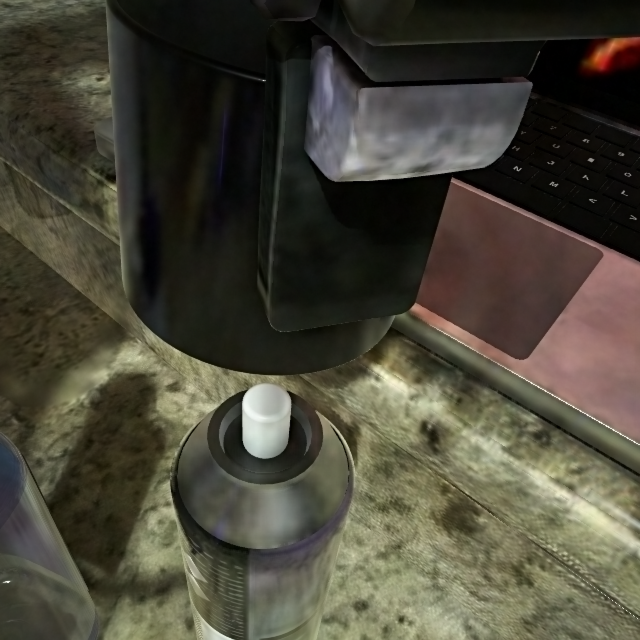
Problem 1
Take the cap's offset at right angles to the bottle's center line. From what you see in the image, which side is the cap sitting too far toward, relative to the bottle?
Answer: The left

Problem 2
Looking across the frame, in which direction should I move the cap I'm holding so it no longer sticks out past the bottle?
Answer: To the right.

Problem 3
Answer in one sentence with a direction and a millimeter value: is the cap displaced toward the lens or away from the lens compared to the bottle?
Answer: It is displaced 2.5 mm toward the lens.

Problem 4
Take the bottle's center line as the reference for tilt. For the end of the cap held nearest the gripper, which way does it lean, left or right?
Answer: right

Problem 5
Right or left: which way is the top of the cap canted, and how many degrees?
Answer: Right, 5 degrees

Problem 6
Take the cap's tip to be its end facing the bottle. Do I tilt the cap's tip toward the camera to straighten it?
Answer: No.

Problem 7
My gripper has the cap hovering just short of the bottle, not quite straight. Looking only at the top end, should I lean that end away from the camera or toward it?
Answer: Toward the camera.
